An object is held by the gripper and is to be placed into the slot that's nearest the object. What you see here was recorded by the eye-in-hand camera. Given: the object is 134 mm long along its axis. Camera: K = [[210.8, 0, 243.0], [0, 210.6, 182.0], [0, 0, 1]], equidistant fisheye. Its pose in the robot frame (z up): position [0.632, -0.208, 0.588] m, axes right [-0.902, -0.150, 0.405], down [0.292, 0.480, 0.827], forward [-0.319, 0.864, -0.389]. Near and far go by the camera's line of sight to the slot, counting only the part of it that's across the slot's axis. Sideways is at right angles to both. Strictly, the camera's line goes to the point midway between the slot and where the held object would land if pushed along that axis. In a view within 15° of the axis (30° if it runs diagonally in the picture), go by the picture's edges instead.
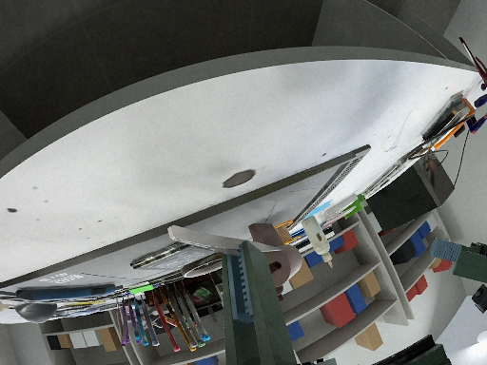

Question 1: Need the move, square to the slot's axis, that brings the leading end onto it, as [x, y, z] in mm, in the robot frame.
[8.6, 7.2, 11.4]
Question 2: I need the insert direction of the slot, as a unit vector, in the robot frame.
[-0.64, 0.77, 0.00]
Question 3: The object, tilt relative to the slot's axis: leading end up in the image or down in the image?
Down
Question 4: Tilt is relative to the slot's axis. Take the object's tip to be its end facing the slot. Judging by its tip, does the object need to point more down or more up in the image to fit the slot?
up
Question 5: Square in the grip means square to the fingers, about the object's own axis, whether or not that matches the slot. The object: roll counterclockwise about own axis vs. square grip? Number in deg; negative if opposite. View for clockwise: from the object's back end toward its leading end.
5
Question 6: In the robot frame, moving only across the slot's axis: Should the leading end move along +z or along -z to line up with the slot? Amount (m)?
0.011 m +z
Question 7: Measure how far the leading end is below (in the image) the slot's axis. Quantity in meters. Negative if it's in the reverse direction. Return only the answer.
-0.011
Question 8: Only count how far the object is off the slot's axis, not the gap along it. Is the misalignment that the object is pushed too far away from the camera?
No
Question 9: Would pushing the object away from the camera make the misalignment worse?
No
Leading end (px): (274, 254)
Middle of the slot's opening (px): (271, 268)
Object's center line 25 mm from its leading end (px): (265, 252)
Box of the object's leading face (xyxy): [266, 249, 283, 259]
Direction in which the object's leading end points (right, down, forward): [0.45, 0.36, 0.81]
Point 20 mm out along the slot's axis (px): (263, 272)
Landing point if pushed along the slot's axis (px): (276, 253)
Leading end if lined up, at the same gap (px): (269, 269)
